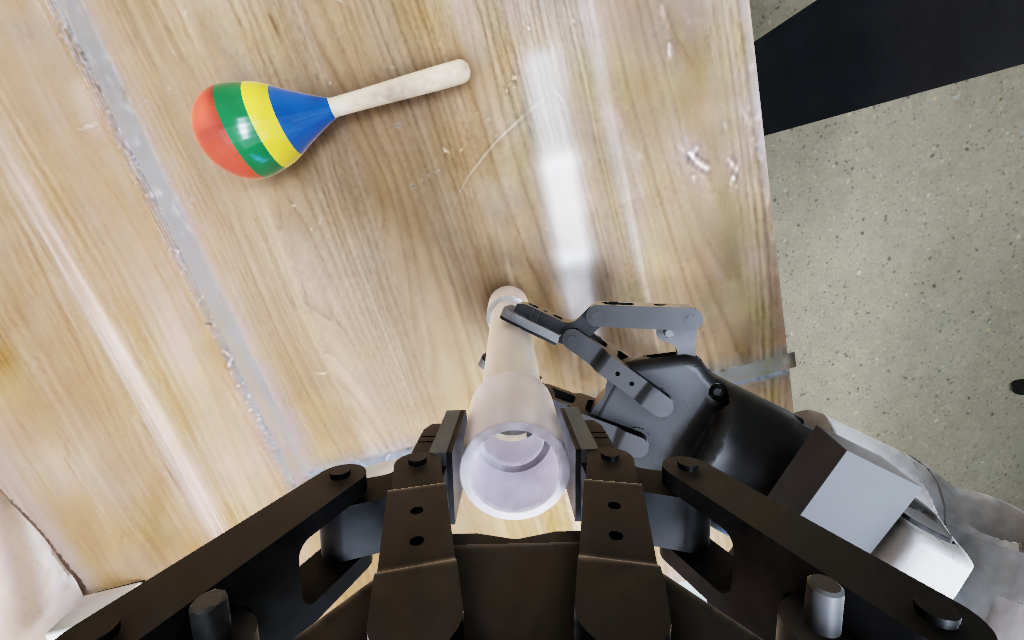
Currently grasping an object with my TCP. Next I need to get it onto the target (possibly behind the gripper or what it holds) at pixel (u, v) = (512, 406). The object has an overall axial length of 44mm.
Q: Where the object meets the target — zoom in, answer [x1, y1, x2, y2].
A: [430, 340, 590, 500]
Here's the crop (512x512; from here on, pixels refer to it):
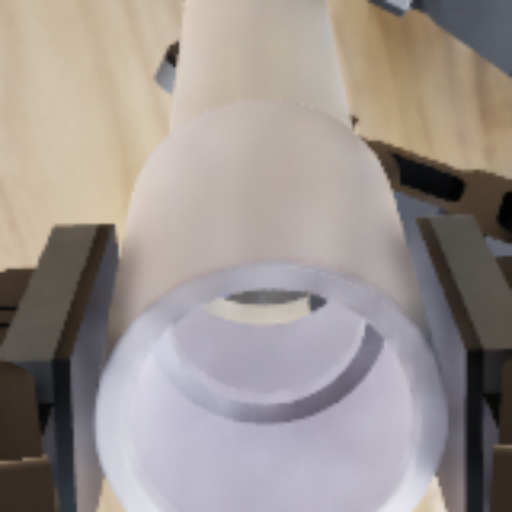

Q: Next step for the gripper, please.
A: It's lined up and straight, so guide it straight on.

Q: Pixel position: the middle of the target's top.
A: (263, 214)

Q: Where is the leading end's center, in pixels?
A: (262, 223)

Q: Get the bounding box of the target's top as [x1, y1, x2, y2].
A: [159, 117, 366, 306]

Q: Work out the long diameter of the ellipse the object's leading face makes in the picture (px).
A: 267 px

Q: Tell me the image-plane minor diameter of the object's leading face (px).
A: 245 px

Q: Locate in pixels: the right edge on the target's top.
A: (368, 210)

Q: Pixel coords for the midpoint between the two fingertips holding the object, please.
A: (266, 321)

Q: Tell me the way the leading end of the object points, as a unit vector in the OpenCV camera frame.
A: [-0.02, -0.23, 0.97]

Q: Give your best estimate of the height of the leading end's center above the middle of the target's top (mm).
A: 2.3 mm

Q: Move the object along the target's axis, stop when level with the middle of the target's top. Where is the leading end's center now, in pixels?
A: (262, 214)
